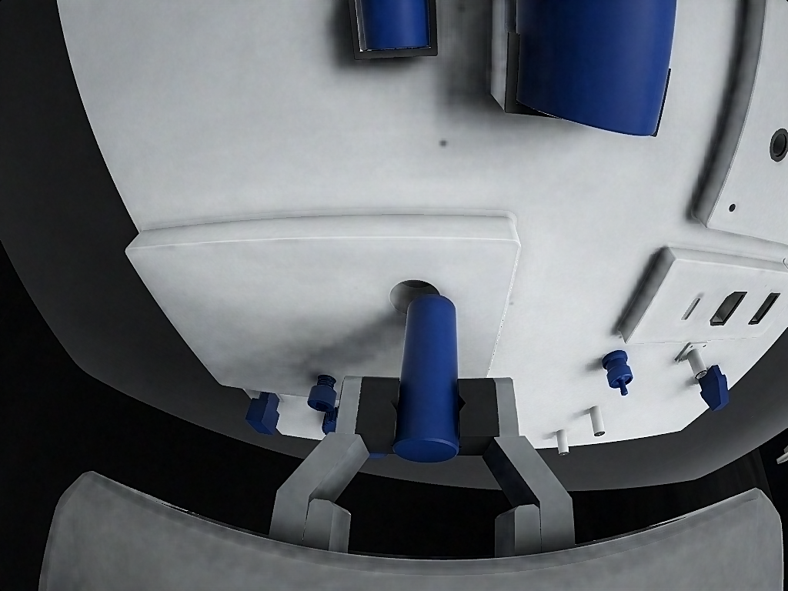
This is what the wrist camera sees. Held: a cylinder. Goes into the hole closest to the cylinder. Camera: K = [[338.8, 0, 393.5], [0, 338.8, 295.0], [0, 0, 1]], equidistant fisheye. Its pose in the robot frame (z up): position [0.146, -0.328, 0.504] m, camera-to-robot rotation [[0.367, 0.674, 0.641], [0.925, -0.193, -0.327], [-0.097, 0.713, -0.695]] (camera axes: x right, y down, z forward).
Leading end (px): (431, 311)
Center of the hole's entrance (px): (414, 298)
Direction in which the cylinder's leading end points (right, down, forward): [0.10, -0.67, 0.74]
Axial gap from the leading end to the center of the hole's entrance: 1.8 mm
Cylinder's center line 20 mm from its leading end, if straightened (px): (430, 360)
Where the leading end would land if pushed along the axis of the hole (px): (431, 307)

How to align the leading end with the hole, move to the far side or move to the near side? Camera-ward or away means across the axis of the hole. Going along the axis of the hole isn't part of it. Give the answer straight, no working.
Near side

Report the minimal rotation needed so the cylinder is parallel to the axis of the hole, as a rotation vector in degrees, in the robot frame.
[1, 3, 0]

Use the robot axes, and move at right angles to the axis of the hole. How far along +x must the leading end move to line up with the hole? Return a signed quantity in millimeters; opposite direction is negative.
-5.4

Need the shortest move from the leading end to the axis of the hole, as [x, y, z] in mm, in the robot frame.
[-5.4, -4.2, 0.0]

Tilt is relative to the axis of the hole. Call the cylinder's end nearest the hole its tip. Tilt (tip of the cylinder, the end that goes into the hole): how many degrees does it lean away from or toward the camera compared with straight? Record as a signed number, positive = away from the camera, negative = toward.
4°

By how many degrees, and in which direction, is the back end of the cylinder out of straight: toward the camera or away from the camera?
4°, toward the camera
